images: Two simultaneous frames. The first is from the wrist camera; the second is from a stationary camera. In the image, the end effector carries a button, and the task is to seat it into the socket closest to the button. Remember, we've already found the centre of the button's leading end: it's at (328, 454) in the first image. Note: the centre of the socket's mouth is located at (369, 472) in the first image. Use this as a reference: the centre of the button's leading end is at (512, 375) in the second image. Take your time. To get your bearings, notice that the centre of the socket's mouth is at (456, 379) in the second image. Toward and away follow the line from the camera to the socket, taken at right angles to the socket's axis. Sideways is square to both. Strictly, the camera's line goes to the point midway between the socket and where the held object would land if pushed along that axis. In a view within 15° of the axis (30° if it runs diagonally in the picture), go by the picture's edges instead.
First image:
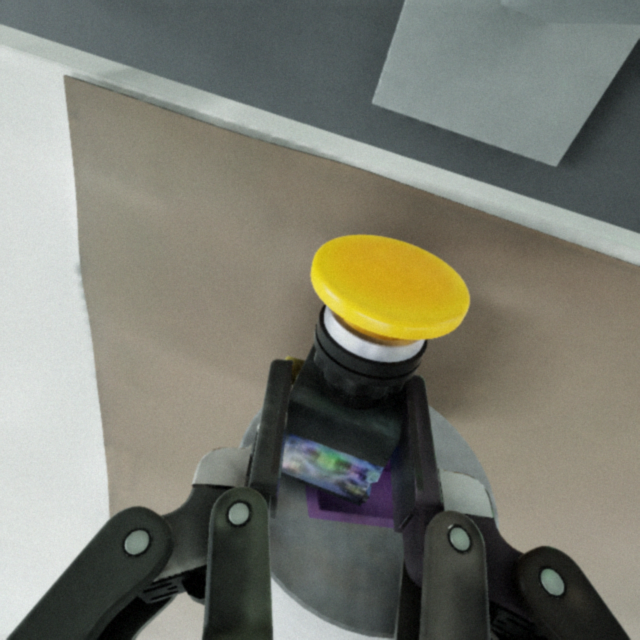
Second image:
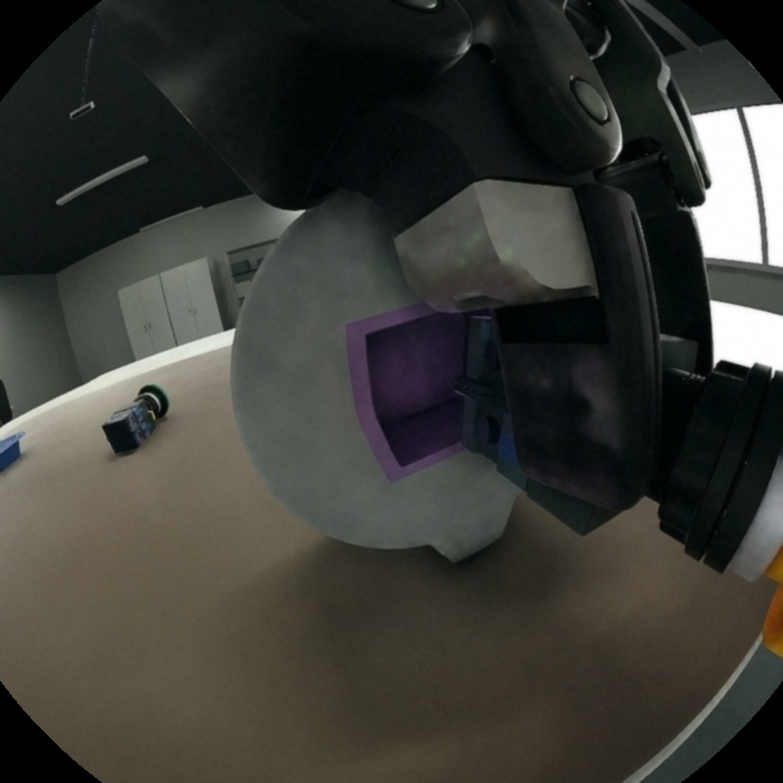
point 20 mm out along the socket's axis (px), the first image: (385, 439)
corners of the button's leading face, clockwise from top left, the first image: (295, 408), (381, 440), (367, 509), (267, 470)
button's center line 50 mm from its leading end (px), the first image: (363, 353)
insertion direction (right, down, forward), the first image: [-0.19, 0.77, 0.61]
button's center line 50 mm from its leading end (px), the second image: (714, 454)
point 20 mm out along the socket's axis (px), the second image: (516, 407)
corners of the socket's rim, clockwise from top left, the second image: (354, 337), (513, 292), (525, 409), (391, 471)
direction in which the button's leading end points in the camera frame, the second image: [-0.37, -0.26, 0.89]
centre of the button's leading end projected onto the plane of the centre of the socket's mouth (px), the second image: (509, 374)
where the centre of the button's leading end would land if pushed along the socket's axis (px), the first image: (327, 456)
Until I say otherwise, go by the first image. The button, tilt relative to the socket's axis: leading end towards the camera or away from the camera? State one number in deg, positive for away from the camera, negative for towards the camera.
0
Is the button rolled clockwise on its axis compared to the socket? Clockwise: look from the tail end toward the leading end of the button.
yes
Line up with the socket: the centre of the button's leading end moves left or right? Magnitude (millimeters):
right, 15.4 mm
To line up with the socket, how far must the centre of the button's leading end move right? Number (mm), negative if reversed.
15.4
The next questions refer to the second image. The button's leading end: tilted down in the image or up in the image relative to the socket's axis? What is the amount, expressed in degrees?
0 degrees
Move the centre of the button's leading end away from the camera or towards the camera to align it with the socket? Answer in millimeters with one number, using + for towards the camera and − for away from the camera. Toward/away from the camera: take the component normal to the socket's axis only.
14.4
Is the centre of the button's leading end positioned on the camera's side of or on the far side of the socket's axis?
far side
